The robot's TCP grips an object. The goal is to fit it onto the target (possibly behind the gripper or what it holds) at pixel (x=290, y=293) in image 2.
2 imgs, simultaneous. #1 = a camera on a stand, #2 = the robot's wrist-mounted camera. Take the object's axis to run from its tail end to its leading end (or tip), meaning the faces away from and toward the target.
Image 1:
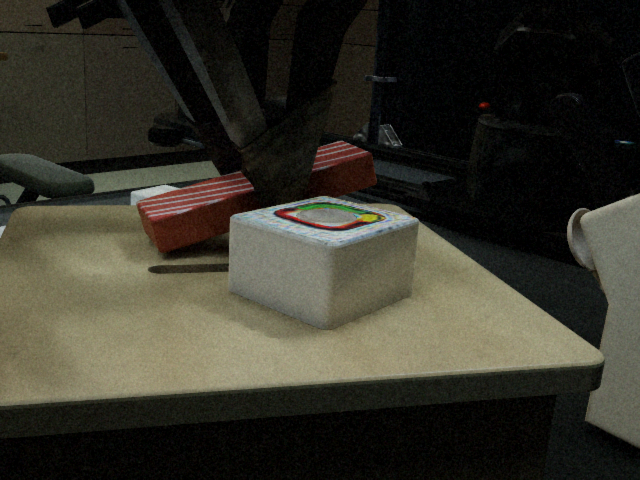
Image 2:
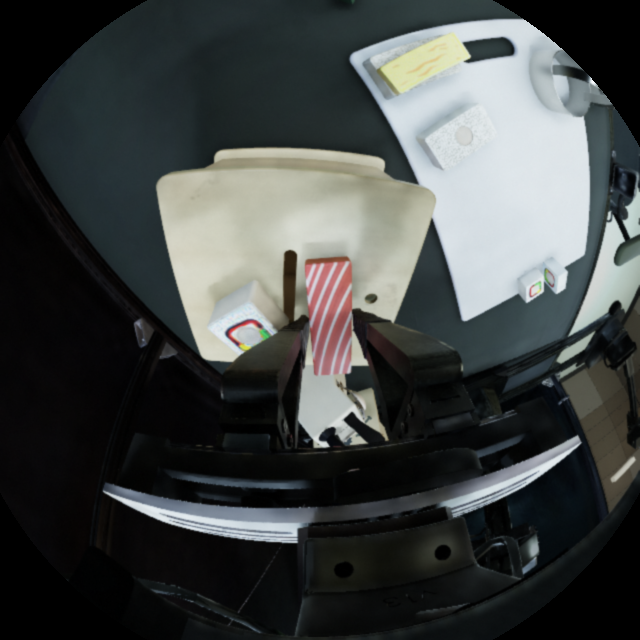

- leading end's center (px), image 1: x=261, y=208
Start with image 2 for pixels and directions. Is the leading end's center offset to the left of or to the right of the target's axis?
right
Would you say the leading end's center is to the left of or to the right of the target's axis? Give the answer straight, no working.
right
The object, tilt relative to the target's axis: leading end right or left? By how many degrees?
1° right
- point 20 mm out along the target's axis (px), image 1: x=252, y=201
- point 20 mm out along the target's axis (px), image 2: x=288, y=315
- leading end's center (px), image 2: x=329, y=316
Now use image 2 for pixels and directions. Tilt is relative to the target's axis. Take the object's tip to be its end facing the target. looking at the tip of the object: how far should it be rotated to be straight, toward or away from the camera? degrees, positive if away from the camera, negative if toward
-15°
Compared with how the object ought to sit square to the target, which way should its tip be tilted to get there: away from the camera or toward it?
Toward it
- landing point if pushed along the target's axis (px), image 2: x=328, y=304
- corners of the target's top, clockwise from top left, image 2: x=153, y=176, x=441, y=192, x=375, y=366, x=202, y=360
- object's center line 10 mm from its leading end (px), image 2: x=330, y=325
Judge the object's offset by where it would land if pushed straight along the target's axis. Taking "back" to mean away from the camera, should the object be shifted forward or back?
forward
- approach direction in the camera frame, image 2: [-0.05, -0.69, 0.72]
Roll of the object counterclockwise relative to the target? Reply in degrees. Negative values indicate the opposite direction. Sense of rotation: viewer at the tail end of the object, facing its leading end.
+9
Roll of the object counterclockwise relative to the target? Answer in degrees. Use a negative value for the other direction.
+9
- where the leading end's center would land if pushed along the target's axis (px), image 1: x=260, y=241
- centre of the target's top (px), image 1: x=250, y=265
